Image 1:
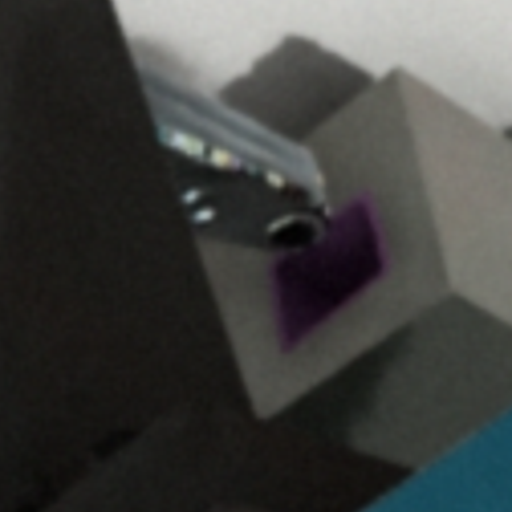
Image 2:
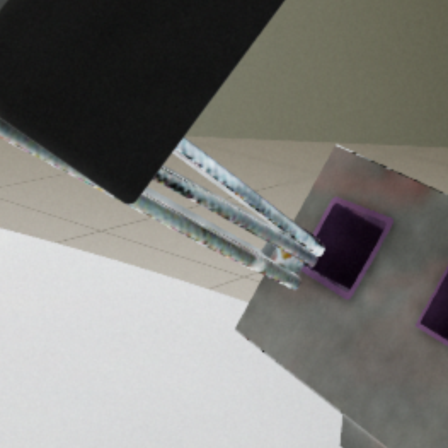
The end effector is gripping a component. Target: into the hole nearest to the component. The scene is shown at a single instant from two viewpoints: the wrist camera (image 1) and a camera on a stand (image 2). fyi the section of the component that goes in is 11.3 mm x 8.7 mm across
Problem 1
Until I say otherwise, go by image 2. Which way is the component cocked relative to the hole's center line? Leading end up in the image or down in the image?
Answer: Down
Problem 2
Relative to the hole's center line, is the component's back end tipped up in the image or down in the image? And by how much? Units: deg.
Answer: Up, 4 degrees
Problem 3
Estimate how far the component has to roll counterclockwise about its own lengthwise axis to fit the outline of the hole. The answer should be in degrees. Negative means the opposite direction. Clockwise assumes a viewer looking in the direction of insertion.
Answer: 4
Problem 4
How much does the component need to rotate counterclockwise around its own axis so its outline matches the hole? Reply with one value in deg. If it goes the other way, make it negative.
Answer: 4
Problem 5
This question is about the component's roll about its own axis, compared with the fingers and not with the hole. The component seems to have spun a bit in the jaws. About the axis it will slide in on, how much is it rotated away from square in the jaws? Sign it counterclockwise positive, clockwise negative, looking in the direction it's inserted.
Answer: -5°
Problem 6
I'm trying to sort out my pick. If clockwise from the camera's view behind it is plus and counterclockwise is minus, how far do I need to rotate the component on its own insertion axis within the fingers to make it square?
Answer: -5°
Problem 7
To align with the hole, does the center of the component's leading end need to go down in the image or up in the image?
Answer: Up
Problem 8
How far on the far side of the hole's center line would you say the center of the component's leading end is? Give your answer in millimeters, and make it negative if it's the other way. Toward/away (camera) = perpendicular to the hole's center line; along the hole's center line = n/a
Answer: 1.8
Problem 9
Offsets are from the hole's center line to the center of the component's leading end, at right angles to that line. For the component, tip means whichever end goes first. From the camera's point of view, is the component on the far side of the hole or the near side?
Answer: The far side
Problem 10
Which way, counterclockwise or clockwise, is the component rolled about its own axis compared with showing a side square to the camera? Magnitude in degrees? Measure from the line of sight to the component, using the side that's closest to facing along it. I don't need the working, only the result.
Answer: Clockwise, 4 degrees
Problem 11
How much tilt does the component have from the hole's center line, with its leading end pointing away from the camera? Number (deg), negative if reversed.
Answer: 4
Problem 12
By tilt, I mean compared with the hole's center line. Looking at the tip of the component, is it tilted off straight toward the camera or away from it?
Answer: Away
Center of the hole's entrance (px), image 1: [327, 270]
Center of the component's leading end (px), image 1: [315, 217]
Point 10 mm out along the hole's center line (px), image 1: [256, 230]
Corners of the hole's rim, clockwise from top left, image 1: [273, 265], [366, 196], [384, 276], [287, 345]
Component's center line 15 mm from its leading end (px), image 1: [201, 168]
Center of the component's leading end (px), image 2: [307, 263]
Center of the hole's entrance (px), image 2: [343, 244]
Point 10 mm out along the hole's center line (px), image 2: [288, 214]
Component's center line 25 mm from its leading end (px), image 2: [173, 179]
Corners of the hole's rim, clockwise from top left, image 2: [337, 197], [387, 223], [349, 294], [301, 263]
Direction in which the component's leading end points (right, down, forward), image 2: [0.63, 0.43, 0.65]
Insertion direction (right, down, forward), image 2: [0.71, 0.39, 0.59]
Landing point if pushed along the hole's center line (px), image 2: [320, 270]
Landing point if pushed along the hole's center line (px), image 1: [332, 226]
